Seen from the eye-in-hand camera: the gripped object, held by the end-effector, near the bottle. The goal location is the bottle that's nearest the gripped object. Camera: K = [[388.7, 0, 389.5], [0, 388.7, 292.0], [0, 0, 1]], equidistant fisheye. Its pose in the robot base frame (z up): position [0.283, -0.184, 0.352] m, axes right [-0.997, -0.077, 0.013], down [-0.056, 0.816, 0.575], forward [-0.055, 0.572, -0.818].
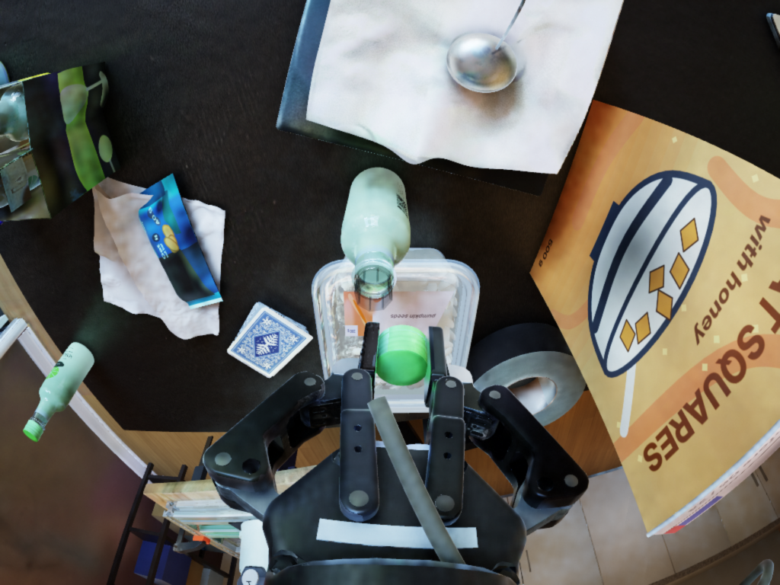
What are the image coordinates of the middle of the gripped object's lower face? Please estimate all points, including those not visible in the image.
(402, 343)

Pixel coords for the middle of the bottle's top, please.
(373, 296)

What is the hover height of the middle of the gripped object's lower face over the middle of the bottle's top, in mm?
21.9 mm

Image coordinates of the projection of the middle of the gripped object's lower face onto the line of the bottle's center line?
(372, 323)

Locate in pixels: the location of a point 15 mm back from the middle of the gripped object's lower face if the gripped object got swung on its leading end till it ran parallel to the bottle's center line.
(403, 365)

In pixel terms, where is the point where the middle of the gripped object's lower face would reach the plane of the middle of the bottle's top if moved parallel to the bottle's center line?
(401, 316)

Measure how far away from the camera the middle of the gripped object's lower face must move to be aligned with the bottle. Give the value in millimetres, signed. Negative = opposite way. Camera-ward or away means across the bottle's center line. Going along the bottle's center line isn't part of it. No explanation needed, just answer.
-14.0

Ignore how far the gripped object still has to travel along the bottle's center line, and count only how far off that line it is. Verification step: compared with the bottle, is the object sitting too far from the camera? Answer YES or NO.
YES

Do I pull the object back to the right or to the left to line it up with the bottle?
left

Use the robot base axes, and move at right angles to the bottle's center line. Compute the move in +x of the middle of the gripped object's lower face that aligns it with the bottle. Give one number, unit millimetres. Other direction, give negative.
15.9

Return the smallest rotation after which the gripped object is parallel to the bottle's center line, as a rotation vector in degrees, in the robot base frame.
[1, -4, 0]

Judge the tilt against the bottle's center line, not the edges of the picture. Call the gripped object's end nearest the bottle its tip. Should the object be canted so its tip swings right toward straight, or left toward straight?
Left

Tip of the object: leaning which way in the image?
Right
